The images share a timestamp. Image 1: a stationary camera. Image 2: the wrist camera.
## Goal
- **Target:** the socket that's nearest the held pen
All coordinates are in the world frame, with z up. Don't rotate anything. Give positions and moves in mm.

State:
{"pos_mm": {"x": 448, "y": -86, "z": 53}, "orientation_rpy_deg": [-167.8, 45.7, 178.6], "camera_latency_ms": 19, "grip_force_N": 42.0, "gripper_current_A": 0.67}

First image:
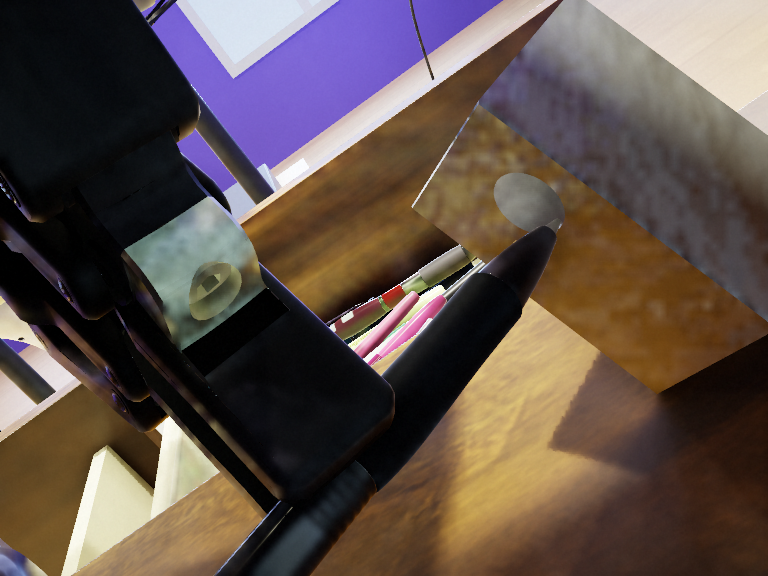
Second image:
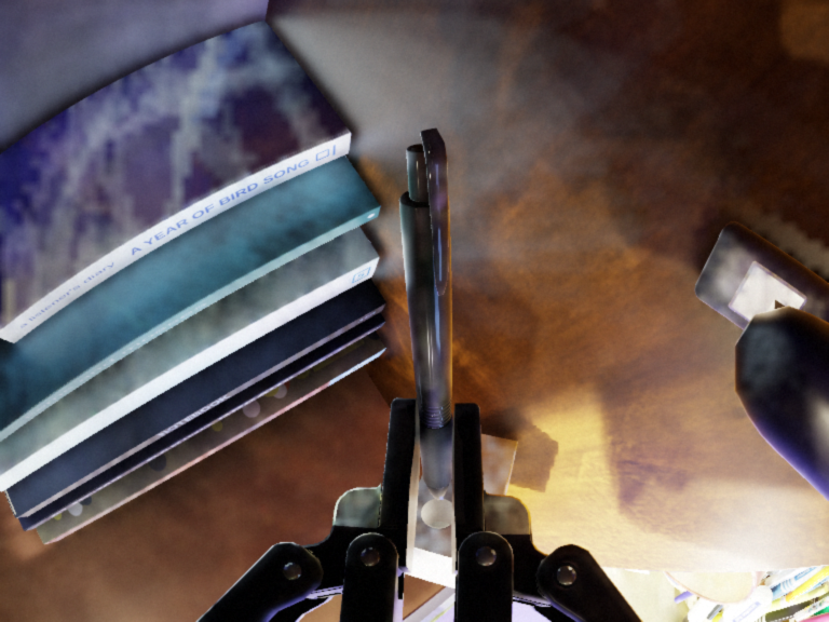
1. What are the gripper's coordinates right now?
{"x": 448, "y": -86, "z": 53}
